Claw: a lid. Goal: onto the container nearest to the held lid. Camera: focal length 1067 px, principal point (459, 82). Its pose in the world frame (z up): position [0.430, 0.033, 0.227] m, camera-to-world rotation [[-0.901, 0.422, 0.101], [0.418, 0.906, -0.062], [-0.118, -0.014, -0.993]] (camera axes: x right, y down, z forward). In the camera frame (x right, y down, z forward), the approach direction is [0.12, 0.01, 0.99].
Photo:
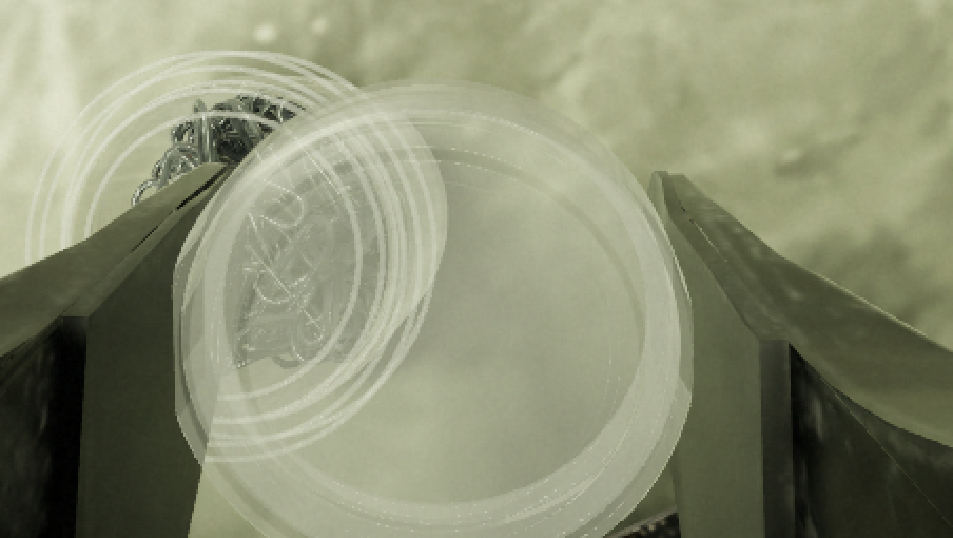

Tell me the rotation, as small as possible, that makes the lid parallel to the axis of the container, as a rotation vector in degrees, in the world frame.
[14, -2, 0]
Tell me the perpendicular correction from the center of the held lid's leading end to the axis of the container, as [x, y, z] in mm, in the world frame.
[29.5, -17.5, 0.0]
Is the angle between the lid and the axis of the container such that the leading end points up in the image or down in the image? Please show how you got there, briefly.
Leading end at (433, 315)
10 mm back along its center line: (427, 354)
If it were straight, that would be at (420, 333)
The difference has a component of 21.5 px down in the image
At about 9.04 px/mm, that's 21.5 / 9.04 = 2.4 mm
Its back end leans asin(2.4 / 10) = 14° that way, so its leading end points up in the image
Answer: up
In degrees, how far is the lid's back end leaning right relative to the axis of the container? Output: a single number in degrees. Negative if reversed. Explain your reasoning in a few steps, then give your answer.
Leading end at (433, 315)
10 mm back along its center line: (427, 354)
If it were straight, that would be at (420, 333)
The difference has a component of 6.6 px right
At about 8.91 px/mm, that's 6.6 / 8.91 = 0.7 mm
Its back end leans asin(0.7 / 10) = 4° that way, so its leading end points left
Answer: 4
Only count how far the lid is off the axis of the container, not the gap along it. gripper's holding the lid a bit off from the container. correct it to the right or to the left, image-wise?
to the left
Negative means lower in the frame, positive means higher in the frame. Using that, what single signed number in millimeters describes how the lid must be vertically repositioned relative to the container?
+3.4 mm
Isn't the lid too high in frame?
No
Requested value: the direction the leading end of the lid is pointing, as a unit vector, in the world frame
[-0.03, -0.25, -0.97]
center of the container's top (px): (218, 256)
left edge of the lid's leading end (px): (192, 317)
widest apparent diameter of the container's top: 341 px
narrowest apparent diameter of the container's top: 323 px
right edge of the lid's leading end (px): (679, 313)
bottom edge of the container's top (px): (217, 427)
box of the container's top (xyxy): [58, 87, 384, 426]
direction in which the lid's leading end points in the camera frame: [0.04, -0.22, 0.97]
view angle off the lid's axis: 26 deg
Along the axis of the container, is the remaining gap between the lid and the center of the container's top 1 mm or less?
no
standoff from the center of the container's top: 20.7 mm
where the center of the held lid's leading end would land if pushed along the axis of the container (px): (454, 285)
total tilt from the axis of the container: 14 deg
